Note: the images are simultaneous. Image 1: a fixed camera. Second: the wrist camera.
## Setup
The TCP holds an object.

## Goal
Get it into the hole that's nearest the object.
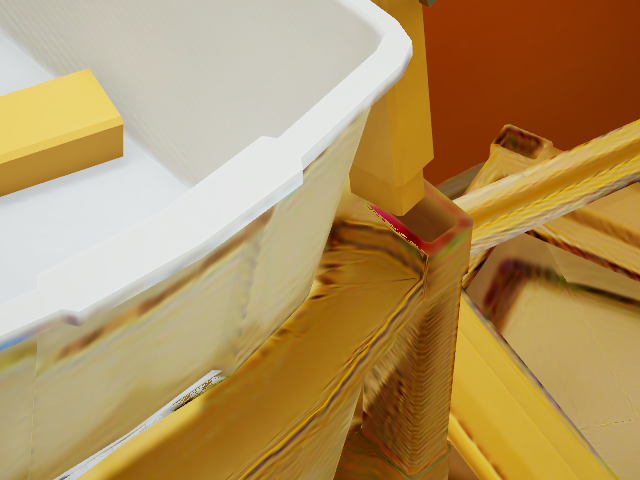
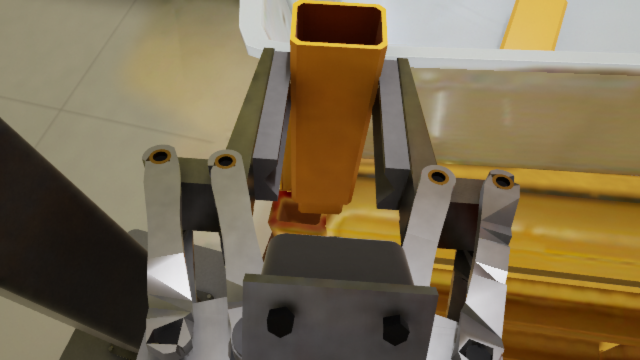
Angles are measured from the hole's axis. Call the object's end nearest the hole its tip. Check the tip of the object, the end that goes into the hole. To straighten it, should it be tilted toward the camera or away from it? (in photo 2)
Toward the camera
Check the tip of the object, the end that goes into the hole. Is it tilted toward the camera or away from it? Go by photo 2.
Away from it
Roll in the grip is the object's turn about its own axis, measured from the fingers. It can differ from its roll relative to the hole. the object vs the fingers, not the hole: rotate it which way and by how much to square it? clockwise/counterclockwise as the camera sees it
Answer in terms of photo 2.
clockwise, 2°
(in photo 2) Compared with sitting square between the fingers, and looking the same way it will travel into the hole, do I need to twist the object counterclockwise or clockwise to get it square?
clockwise
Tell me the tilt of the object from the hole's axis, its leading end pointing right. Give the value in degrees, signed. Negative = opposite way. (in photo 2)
-8
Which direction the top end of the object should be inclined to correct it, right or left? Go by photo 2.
It should be inclined to the left.
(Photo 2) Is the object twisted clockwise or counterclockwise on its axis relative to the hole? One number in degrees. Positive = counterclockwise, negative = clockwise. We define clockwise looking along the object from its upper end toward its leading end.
8
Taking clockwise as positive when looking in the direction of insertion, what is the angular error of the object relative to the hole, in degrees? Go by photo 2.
-8°
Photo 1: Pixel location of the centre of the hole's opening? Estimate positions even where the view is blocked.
(419, 212)
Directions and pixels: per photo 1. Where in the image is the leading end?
(387, 192)
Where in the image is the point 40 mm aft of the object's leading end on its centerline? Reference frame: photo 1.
(379, 112)
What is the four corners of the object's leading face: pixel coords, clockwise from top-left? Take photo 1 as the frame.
(347, 190), (374, 166), (427, 193), (400, 218)
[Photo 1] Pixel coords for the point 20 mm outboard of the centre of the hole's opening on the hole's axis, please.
(421, 177)
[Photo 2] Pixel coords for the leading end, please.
(320, 201)
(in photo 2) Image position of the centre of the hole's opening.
(299, 210)
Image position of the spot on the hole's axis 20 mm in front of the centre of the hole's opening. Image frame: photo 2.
(295, 195)
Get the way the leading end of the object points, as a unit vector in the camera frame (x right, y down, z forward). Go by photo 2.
[-0.05, 0.48, 0.87]
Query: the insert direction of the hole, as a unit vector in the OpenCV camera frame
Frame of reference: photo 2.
[0.09, 0.49, 0.87]
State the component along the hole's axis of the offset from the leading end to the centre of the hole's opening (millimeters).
4.9 mm
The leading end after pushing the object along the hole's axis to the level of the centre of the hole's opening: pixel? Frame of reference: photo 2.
(320, 205)
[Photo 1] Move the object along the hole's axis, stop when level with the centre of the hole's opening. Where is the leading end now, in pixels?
(386, 200)
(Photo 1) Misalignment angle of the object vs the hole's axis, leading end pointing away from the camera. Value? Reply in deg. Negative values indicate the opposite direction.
-5
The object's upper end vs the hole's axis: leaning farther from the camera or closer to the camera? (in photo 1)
Farther
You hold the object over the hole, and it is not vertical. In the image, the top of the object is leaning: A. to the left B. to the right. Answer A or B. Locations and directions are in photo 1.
A
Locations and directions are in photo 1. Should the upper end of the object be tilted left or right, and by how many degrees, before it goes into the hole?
Right, 6 degrees
